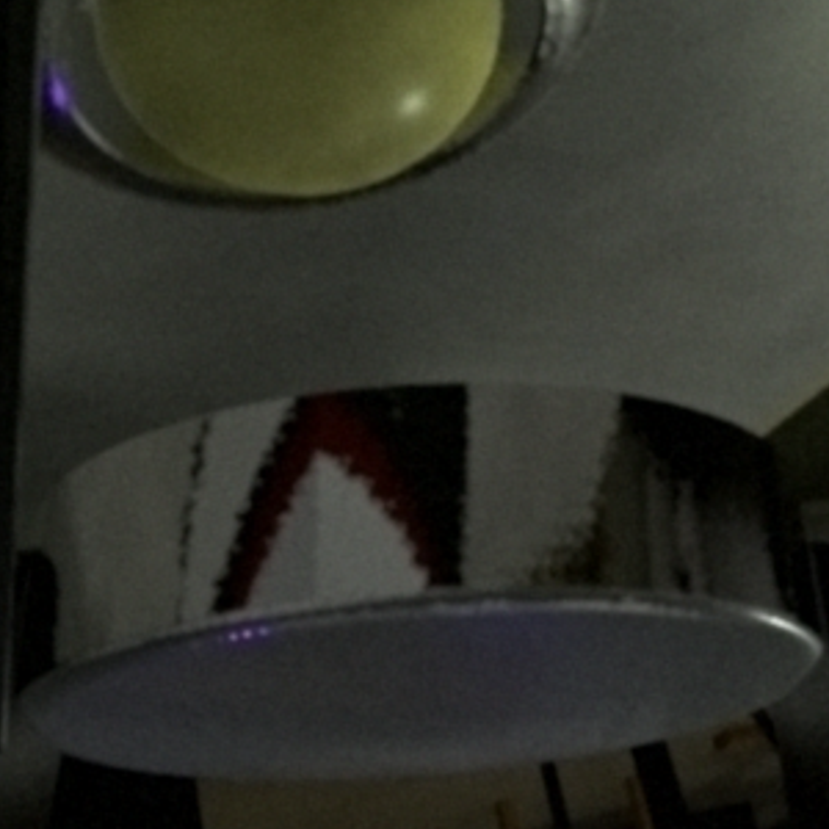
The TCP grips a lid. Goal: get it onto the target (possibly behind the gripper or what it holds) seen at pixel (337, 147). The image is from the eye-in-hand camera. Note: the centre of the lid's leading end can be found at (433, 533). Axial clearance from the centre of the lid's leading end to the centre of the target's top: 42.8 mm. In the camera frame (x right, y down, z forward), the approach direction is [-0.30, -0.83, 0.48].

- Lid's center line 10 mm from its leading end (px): (436, 649)
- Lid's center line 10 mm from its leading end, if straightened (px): (460, 644)
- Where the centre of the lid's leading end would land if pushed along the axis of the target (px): (339, 144)

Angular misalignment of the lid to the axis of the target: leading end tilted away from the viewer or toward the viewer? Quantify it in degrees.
2° toward

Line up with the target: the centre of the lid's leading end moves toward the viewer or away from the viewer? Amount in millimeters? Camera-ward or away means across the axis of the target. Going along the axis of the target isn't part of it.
0.4 mm away

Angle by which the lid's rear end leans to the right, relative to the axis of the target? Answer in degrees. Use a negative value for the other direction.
-11

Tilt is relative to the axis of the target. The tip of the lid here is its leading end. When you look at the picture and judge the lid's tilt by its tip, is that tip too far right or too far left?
The tip is too far right.
